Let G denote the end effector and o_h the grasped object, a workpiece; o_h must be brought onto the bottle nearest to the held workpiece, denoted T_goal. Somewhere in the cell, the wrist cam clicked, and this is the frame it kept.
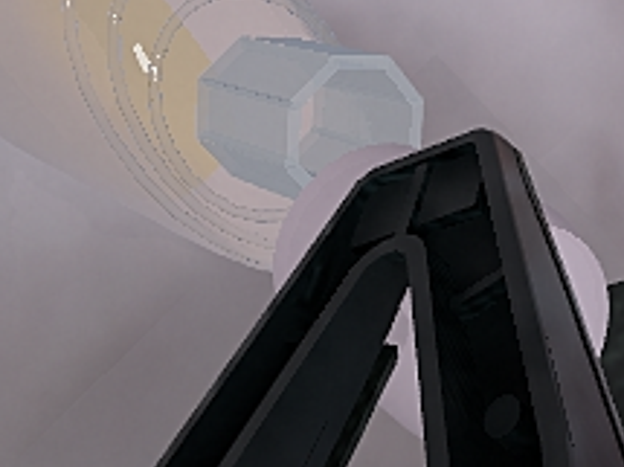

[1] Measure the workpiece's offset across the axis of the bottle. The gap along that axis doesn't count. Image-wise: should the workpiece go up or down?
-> Up

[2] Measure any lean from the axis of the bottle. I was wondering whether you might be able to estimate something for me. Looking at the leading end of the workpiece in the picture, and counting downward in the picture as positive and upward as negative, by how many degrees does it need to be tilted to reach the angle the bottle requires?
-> +5°

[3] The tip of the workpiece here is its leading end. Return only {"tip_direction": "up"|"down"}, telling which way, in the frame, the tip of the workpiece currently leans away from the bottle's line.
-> {"tip_direction": "up"}
